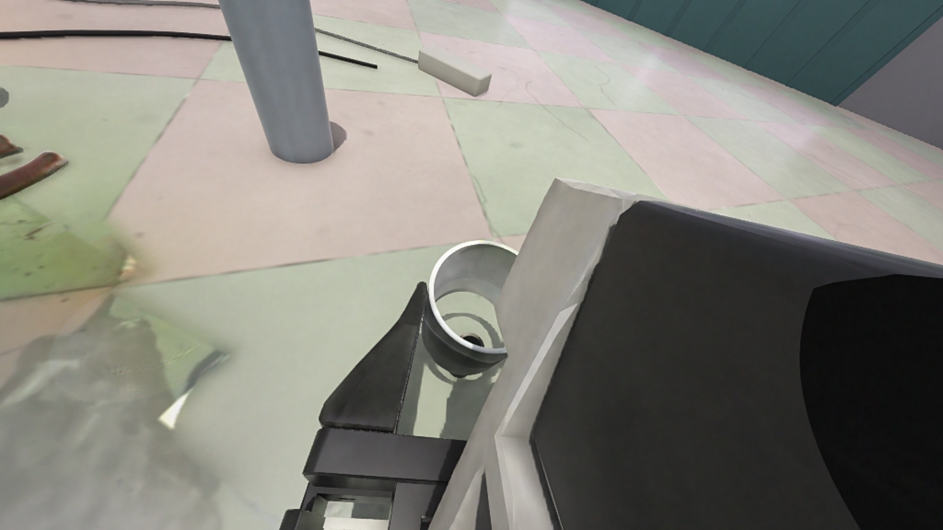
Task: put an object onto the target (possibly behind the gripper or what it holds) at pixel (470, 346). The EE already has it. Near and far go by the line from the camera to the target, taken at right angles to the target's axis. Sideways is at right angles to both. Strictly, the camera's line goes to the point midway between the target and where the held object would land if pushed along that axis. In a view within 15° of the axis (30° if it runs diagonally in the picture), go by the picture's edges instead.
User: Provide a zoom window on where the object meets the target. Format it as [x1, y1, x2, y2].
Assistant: [360, 230, 530, 400]
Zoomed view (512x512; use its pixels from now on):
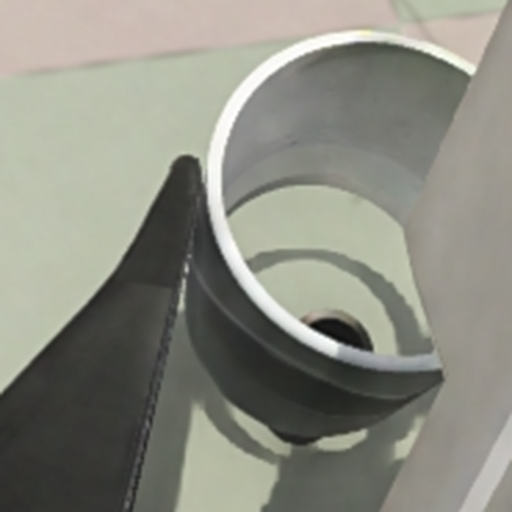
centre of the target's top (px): (332, 349)
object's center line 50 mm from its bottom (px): (377, 204)
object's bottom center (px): (317, 297)
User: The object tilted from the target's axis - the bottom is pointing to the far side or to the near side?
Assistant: far side
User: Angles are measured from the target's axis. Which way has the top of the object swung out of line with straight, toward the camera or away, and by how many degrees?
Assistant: Toward the camera, 8°
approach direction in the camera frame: [-0.22, 0.60, 0.77]
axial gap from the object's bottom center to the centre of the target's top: 6 mm
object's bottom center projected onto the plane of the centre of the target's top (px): (311, 309)
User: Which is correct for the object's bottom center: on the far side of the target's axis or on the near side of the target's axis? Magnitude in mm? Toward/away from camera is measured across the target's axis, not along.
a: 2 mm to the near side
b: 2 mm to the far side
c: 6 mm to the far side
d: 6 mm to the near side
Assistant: c
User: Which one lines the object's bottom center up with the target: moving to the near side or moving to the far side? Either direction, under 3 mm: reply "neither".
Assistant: near side
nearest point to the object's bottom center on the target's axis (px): (338, 338)
